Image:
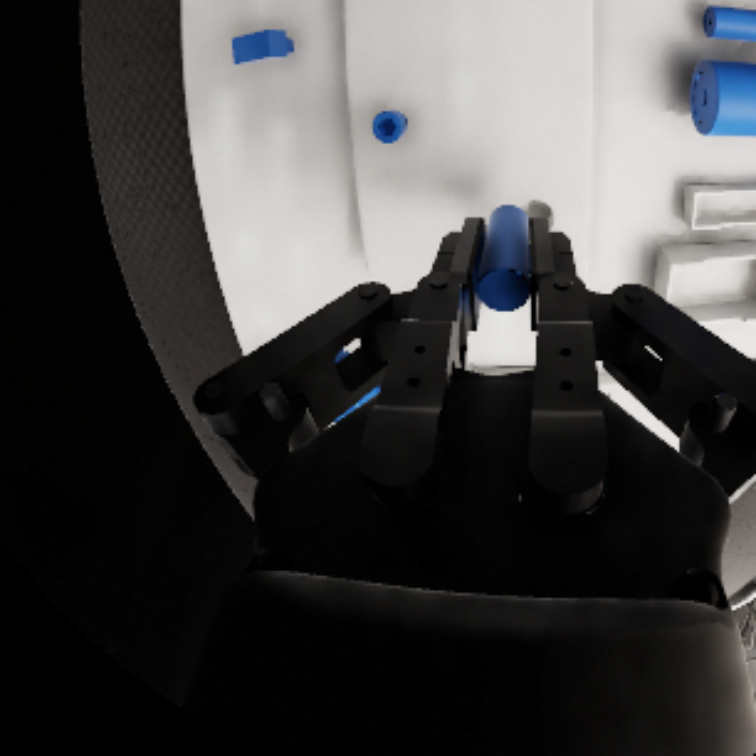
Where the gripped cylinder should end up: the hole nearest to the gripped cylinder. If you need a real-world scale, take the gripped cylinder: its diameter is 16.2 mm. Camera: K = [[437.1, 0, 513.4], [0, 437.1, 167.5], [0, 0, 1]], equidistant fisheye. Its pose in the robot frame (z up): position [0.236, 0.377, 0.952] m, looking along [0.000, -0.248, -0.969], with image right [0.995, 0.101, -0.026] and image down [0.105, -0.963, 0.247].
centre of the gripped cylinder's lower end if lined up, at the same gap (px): (535,234)

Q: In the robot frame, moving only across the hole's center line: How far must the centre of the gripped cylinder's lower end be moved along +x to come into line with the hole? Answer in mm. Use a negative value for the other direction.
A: 11.3
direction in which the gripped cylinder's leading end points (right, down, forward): [0.02, -0.30, 0.95]
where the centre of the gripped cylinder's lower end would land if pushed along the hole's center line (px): (510,207)
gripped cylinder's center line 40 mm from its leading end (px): (504,275)
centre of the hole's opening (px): (534,218)

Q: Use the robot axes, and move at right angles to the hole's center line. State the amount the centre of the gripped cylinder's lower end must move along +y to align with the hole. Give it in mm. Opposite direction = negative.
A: -3.9

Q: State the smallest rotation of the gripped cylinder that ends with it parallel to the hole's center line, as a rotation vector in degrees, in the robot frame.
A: [-3, -1, 0]
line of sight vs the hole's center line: 21°
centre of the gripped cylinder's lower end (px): (508,222)
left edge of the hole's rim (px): (515,218)

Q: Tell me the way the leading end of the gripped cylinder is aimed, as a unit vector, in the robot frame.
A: [-0.01, 0.06, -1.00]
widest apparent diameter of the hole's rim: 38 px
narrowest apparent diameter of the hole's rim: 35 px
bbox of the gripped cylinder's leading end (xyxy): [488, 204, 529, 240]
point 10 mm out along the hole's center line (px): (535,227)
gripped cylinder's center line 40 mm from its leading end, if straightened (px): (504,269)

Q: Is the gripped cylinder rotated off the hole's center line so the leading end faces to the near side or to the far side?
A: near side

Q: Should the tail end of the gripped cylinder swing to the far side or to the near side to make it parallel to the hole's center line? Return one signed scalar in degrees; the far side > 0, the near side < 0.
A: -3

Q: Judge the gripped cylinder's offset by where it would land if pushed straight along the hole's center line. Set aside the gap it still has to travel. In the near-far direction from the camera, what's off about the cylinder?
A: It's too near the camera.
